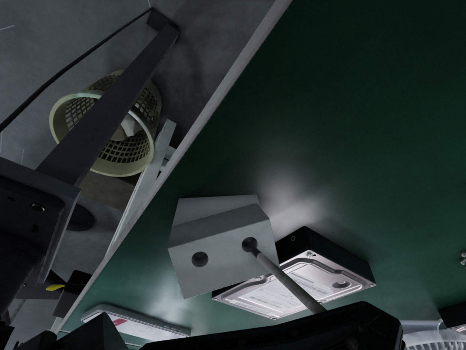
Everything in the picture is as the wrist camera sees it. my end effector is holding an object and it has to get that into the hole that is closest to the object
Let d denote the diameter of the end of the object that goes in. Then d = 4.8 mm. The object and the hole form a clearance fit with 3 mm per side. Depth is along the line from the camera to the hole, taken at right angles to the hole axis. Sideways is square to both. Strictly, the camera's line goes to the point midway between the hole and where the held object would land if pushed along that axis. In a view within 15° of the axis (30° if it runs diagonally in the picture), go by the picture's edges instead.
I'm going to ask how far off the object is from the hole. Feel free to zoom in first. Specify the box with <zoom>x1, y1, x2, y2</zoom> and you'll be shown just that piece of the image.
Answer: <zoom>180, 200, 280, 300</zoom>
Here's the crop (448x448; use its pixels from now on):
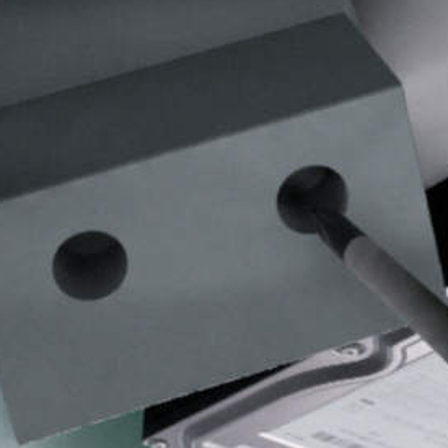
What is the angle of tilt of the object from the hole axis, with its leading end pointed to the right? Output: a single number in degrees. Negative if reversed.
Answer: -13
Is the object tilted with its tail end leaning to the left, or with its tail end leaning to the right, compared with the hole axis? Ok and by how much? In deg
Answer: Right, 13°
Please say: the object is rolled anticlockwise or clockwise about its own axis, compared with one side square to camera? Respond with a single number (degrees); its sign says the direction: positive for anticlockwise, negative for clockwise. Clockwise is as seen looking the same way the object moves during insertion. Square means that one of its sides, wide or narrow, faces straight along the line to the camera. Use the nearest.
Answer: -31
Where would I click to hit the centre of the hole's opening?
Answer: (312, 200)
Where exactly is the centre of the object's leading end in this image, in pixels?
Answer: (314, 211)
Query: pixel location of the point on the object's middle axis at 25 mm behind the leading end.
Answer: (403, 291)
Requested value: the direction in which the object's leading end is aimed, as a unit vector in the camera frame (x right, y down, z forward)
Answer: [-0.37, -0.13, 0.92]
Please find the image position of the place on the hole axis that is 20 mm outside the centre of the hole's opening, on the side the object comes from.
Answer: (346, 271)
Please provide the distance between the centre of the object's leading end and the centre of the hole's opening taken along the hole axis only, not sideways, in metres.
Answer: 0.0023 m
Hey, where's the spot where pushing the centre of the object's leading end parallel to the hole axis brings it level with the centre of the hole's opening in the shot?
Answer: (311, 203)
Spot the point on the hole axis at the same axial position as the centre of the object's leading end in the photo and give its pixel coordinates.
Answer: (316, 207)
